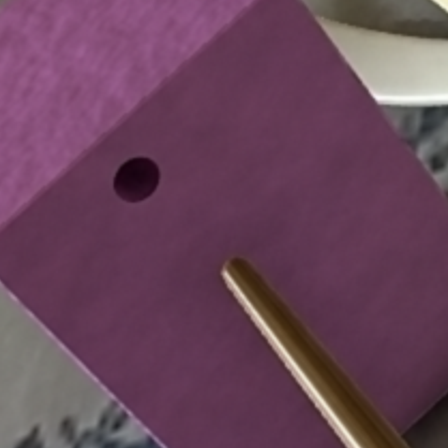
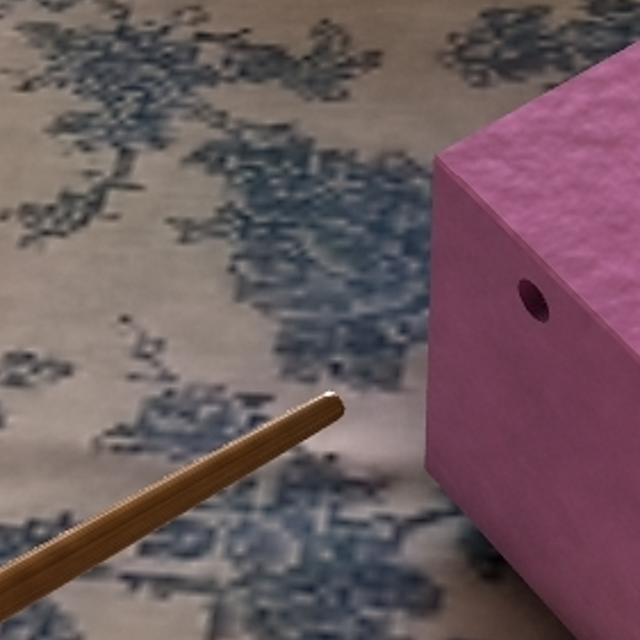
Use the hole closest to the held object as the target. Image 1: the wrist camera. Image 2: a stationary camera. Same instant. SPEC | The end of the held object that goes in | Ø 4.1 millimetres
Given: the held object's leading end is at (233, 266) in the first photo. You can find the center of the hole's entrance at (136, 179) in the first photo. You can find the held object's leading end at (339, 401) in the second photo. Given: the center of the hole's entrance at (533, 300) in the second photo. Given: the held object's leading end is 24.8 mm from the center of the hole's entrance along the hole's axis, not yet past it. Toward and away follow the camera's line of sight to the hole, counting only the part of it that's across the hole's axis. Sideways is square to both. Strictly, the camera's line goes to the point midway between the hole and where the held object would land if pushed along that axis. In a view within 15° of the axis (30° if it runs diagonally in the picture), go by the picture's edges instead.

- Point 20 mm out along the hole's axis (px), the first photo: (225, 264)
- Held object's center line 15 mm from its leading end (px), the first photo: (306, 357)
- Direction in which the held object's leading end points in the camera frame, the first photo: [-0.54, -0.61, 0.58]
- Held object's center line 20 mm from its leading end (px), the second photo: (163, 502)
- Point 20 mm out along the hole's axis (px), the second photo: (377, 394)
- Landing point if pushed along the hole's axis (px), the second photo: (536, 284)
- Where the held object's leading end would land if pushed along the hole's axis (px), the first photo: (122, 160)
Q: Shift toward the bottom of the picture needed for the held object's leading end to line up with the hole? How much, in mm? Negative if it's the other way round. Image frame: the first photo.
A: +0.4
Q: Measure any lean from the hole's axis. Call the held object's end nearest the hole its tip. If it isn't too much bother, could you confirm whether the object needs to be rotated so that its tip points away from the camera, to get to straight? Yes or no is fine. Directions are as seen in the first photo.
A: Yes
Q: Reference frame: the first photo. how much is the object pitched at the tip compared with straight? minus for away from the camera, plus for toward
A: +6°
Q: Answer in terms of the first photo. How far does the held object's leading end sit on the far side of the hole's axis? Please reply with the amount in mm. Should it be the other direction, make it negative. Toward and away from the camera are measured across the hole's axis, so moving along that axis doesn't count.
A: -3.0
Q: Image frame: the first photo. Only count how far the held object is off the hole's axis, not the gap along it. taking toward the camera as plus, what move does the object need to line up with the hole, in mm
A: -3.0 mm
